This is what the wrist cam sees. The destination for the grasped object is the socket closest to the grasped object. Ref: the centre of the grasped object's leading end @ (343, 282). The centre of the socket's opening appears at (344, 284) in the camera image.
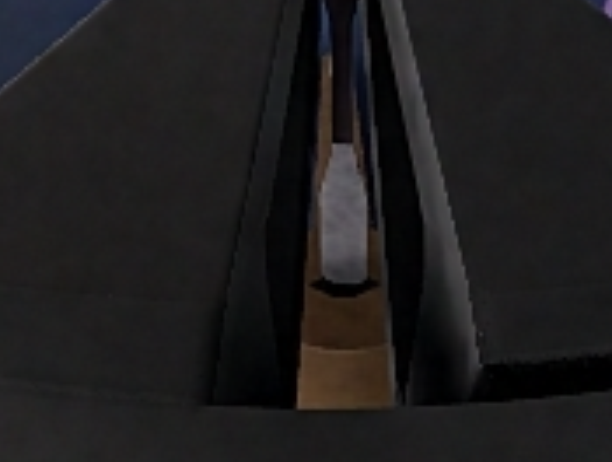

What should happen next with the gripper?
It's lined up and straight, so push it straight in.

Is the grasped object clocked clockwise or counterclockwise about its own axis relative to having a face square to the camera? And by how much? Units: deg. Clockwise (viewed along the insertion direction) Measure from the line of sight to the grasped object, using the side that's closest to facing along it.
Can't tell exactly from this view: somewhere between 24 degrees clockwise and 4 degrees counterclockwise. I'd look again from closer, or from another side.
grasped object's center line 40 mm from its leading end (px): (342, 44)
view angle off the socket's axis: 47 degrees
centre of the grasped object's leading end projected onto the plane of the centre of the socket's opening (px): (343, 283)
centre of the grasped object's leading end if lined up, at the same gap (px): (344, 283)
